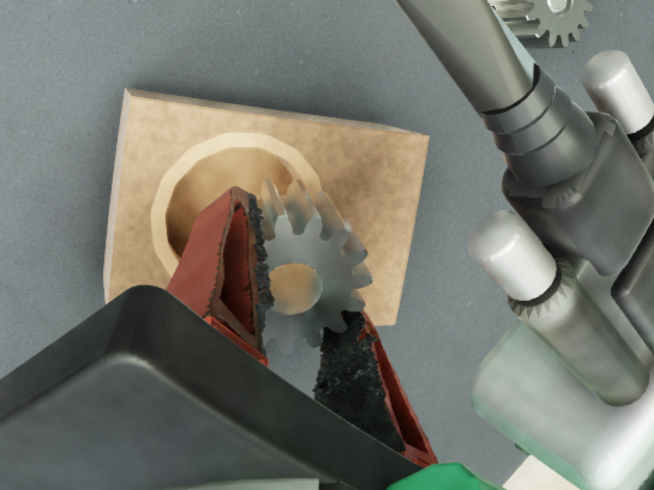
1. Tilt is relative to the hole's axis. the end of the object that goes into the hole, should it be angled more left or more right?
left
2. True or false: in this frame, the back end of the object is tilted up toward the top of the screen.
False
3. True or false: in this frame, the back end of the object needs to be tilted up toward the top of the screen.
True
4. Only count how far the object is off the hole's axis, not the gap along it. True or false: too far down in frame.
True
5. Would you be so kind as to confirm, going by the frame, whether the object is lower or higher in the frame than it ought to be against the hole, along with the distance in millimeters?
Lower, 3.1 mm
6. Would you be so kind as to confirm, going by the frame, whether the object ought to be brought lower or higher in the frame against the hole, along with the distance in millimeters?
Higher, 3.1 mm
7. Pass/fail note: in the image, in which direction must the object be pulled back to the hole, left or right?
Left
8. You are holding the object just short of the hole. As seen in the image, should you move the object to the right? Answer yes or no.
No
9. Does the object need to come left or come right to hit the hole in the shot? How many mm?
Left, 6.4 mm
